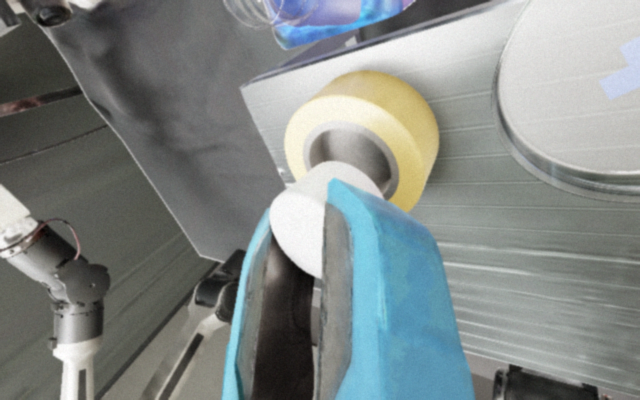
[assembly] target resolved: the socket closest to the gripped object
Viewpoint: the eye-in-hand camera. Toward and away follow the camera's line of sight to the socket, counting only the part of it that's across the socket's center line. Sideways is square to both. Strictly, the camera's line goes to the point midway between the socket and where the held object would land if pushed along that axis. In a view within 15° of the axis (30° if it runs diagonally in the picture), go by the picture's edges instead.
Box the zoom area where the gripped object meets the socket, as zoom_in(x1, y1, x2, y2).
zoom_in(240, 60, 460, 280)
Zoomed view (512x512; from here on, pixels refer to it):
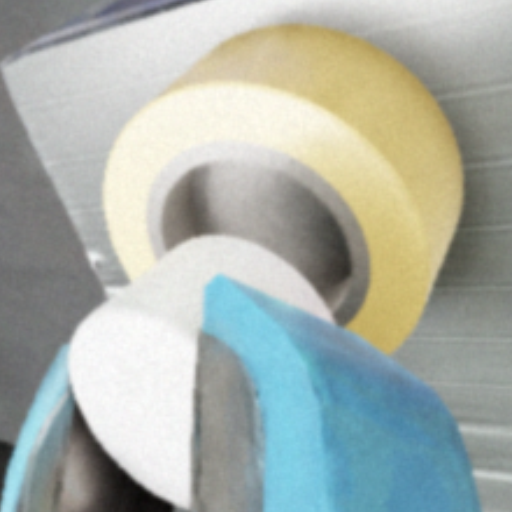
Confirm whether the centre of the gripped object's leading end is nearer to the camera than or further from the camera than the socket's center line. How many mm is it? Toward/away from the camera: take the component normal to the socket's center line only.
nearer, 5 mm
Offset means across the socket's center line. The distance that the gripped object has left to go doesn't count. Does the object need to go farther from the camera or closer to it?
Farther from the camera, by 5 mm.
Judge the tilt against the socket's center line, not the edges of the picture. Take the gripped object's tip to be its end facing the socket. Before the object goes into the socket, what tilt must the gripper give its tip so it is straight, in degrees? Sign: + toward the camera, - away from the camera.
+2.3°
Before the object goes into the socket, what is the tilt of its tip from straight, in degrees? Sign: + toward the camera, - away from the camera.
-2.3°
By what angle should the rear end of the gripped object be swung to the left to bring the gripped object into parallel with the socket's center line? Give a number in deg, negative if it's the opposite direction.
-10.7
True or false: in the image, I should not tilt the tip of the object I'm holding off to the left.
False
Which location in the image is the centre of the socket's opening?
(251, 252)
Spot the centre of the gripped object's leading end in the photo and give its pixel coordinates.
(242, 338)
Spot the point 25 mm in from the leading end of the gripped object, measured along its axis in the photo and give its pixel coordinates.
(158, 416)
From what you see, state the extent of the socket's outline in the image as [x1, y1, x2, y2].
[161, 158, 350, 331]
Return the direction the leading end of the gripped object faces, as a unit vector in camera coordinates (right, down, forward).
[0.58, -0.48, 0.66]
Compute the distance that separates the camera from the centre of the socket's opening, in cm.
15.4 cm
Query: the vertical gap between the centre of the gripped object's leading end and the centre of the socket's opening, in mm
26 mm
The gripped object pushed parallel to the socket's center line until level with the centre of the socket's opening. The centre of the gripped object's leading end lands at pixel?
(294, 257)
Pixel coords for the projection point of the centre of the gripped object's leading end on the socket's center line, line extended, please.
(196, 329)
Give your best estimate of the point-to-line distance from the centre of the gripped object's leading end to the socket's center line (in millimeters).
10 mm
